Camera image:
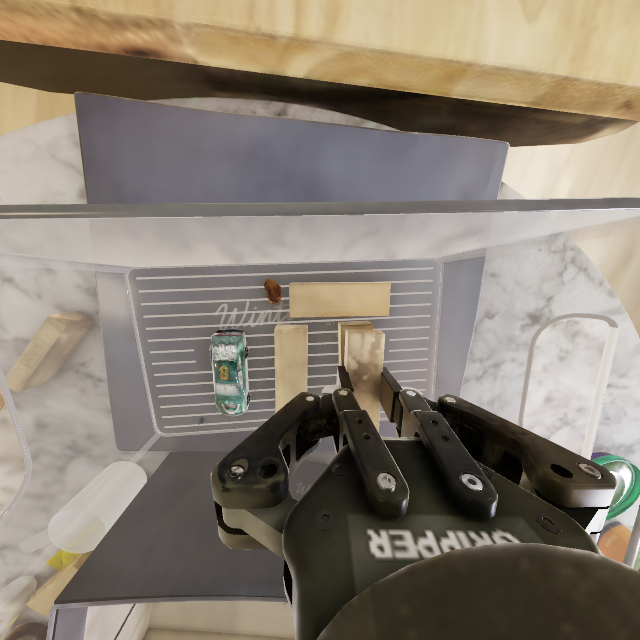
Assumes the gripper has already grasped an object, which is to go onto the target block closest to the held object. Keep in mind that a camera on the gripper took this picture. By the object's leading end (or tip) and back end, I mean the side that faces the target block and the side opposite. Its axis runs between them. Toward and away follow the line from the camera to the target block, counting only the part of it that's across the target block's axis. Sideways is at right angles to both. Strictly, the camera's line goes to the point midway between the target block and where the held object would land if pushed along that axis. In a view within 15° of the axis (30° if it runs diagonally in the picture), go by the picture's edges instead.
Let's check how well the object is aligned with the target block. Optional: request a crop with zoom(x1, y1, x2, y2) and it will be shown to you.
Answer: zoom(310, 280, 490, 460)
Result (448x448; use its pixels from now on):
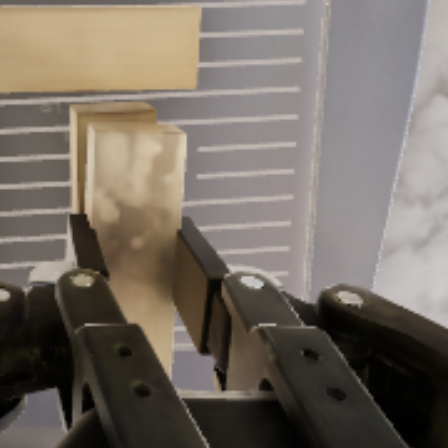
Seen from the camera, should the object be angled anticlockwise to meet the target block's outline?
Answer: Yes
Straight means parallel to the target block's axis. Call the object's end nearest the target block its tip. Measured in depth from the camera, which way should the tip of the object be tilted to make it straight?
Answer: Toward the camera
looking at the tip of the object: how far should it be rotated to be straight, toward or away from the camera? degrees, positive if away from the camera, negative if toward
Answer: -4°
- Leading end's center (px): (124, 243)
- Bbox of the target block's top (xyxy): [74, 108, 158, 337]
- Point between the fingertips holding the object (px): (125, 244)
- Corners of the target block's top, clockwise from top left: (74, 112), (158, 108), (156, 331), (78, 337)
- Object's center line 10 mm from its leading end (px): (131, 256)
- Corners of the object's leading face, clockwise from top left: (88, 121), (172, 123), (157, 357), (78, 356)
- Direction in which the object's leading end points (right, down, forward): [-0.02, -0.13, 0.99]
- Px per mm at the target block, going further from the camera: 2.9
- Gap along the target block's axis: 6.4 mm
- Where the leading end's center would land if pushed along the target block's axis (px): (119, 234)
